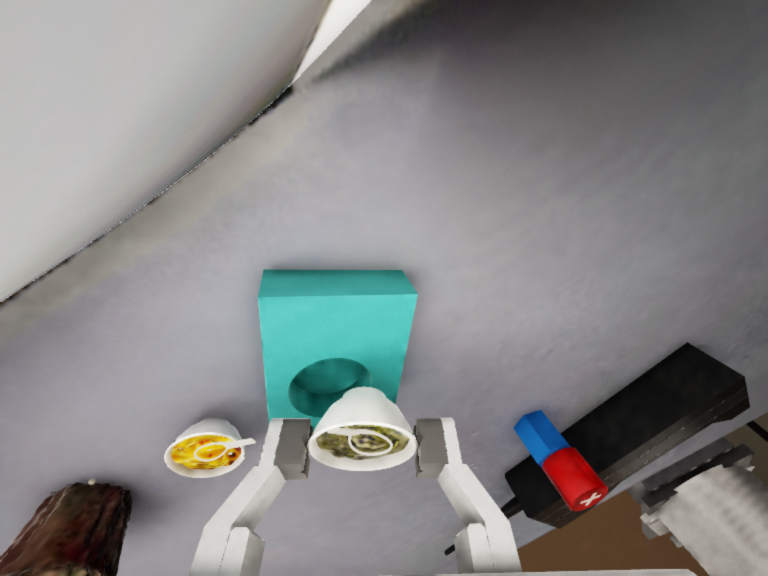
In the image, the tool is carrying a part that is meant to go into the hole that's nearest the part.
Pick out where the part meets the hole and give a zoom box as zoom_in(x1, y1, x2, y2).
zoom_in(260, 220, 490, 450)
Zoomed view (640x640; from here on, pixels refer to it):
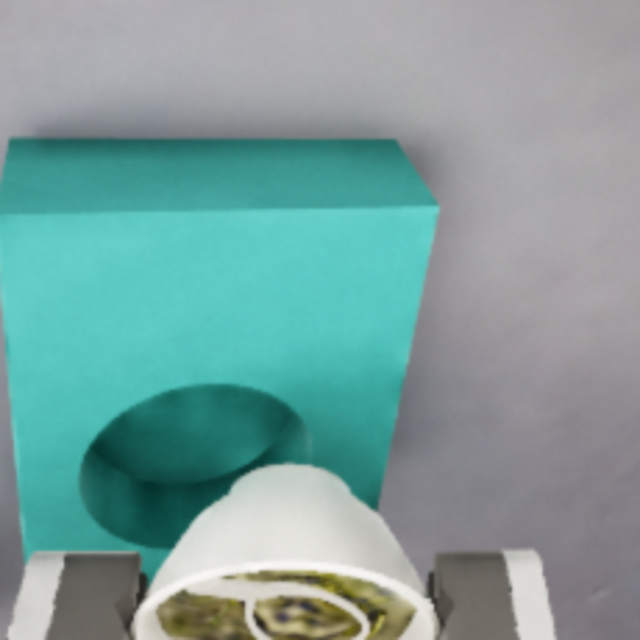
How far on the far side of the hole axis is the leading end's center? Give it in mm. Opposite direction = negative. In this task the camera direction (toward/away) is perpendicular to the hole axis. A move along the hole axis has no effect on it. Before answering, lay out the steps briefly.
Leading end at (290, 498), hole at (199, 471)
Gap along the axis ≈ 19.5 mm
Pushed straight in, it lands at (270, 411)
Its miss has a component of 43.2 px to the near side
Scale that way ≈ 3.9 px/mm
Offset = 43.2 / 3.9 = 11.1 mm
So: -11.1
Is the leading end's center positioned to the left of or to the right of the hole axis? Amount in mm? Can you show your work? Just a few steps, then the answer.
Leading end at (290, 498), hole at (199, 471)
Gap along the axis ≈ 19.5 mm
Pushed straight in, it lands at (270, 411)
Its miss has a component of 80.1 px right
Scale that way ≈ 5.6 px/mm
Offset = 80.1 / 5.6 = 14.3 mm
So: 14.3 mm right
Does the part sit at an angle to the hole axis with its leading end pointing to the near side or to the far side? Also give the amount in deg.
8° to the near side
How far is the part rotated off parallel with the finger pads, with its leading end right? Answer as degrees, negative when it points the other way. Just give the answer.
0
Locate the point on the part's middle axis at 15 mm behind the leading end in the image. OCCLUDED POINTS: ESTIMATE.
(287, 592)
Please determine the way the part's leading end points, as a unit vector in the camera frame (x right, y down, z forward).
[-0.02, -0.64, 0.77]
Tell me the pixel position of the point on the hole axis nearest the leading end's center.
(210, 563)
